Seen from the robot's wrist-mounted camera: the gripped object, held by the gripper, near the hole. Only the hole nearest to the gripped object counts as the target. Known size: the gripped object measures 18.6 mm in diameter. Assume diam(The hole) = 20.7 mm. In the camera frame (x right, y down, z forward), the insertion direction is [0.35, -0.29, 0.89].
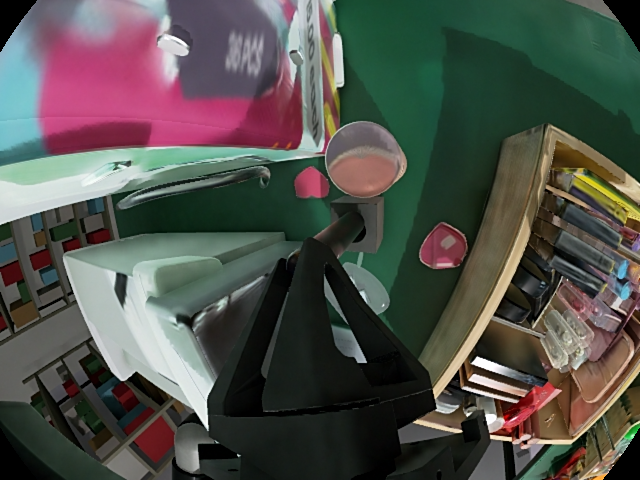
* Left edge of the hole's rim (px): (341, 229)
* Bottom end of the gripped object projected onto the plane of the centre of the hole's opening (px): (353, 221)
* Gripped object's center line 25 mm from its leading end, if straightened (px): (345, 229)
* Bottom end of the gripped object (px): (353, 222)
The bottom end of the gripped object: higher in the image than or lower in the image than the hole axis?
Higher
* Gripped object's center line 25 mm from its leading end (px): (345, 229)
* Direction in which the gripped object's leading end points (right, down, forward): [0.35, -0.28, 0.89]
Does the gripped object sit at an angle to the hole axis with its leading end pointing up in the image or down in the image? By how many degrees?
Down, 0.1°
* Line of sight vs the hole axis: 20.1°
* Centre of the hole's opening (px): (353, 230)
